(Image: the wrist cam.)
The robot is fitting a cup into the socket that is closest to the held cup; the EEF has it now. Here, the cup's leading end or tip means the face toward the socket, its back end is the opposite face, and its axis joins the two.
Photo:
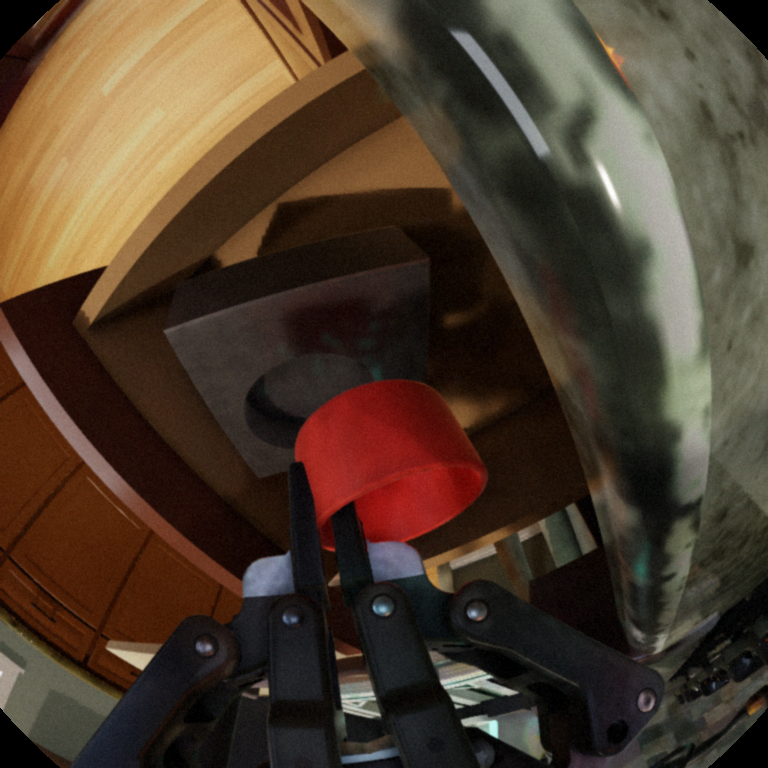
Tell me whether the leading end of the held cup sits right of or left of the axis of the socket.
Right
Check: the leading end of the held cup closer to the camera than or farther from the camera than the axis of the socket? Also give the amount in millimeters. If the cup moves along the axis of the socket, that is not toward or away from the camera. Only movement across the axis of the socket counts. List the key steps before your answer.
Leading end at [371, 432], socket at [312, 407]
Gap along the axis ≈ 30.8 mm
Pushed straight in, it lands at [347, 370]
Its miss has a component of 25.5 px closer to the camera
Scale that way ≈ 1.72 px/mm
Offset = 25.5 / 1.72 = 14.8 mm
=> 14.8 mm closer
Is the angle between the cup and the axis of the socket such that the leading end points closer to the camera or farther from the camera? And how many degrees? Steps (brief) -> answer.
If it were straight, the cup would be seen about 55° from end-on
It's seen about 56° from end-on
Its back end leans 56 - 55 = 1° farther from the camera, so its leading end points closer to the camera
=> 1° closer
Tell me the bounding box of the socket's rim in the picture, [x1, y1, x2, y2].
[244, 353, 378, 449]
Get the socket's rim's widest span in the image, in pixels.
137
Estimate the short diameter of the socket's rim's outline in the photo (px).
92
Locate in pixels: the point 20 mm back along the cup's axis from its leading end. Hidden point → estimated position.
[391, 484]
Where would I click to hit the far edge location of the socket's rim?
[327, 444]
